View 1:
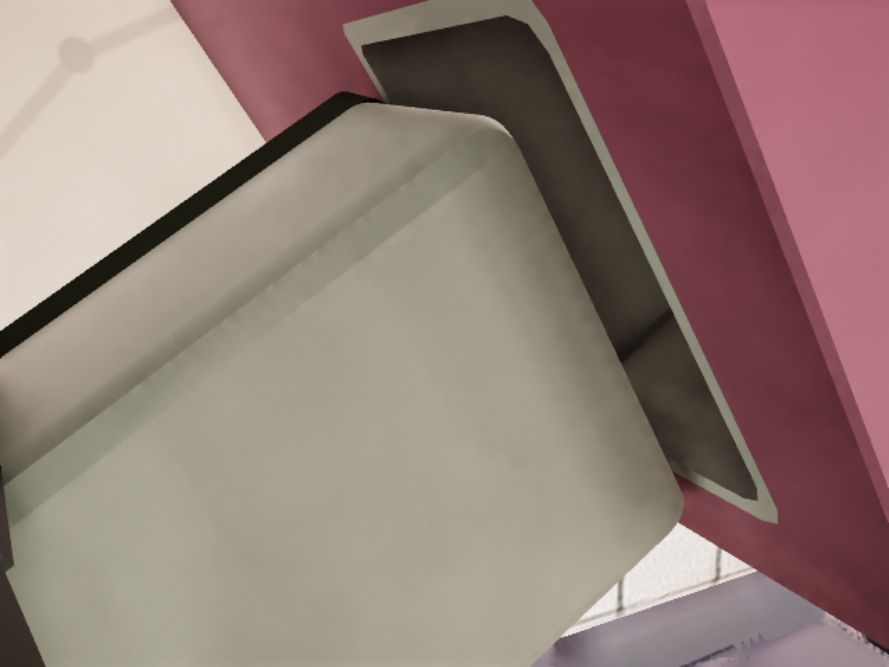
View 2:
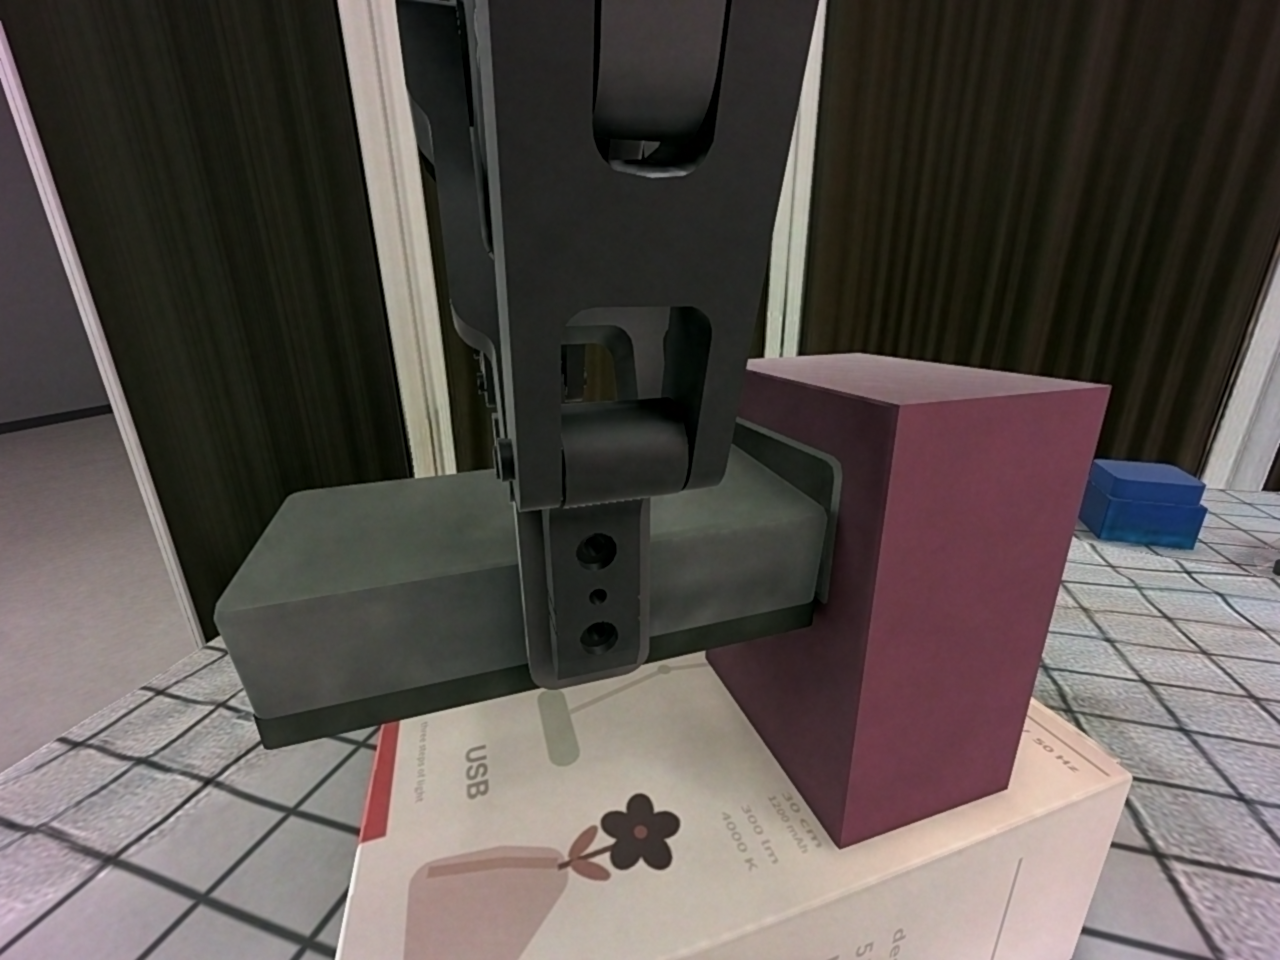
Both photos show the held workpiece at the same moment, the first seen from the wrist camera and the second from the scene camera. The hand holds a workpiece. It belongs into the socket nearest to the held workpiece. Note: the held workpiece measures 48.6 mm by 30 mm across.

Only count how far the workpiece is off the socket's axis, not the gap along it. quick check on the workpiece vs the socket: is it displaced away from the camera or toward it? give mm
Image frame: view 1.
away from the camera, 7.1 mm

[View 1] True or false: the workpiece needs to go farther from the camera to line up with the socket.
False

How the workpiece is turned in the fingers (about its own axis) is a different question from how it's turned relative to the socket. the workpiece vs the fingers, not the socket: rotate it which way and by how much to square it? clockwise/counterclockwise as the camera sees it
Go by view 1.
counterclockwise, 2°

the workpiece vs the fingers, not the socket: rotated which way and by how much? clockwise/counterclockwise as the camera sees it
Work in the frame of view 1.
clockwise, 2°

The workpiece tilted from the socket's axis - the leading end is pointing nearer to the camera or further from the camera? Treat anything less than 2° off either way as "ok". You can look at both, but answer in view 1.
ok

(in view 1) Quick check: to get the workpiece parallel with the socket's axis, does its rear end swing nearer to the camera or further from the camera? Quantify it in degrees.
1° nearer

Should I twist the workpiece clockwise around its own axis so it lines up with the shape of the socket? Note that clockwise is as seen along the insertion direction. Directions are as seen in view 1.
No

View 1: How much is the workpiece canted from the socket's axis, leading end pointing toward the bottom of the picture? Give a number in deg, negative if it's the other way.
1

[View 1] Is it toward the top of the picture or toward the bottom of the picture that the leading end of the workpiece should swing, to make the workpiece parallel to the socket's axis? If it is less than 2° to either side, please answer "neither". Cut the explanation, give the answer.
neither
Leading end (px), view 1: [525, 295]
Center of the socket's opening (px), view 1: [555, 269]
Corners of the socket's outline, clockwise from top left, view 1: [355, 40], [529, 12], [767, 510], [570, 407]
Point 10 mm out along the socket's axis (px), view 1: [476, 336]
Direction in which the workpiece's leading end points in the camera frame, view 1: [0.76, -0.62, 0.22]
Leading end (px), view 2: [770, 523]
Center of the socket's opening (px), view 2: [769, 496]
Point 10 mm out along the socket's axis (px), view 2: [734, 500]
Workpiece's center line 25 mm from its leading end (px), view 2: [678, 538]
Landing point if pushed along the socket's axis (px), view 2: [775, 522]
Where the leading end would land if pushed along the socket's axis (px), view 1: [536, 286]

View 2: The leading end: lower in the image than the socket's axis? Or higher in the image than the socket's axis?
Lower

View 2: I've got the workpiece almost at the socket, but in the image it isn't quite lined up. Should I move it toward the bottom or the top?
top
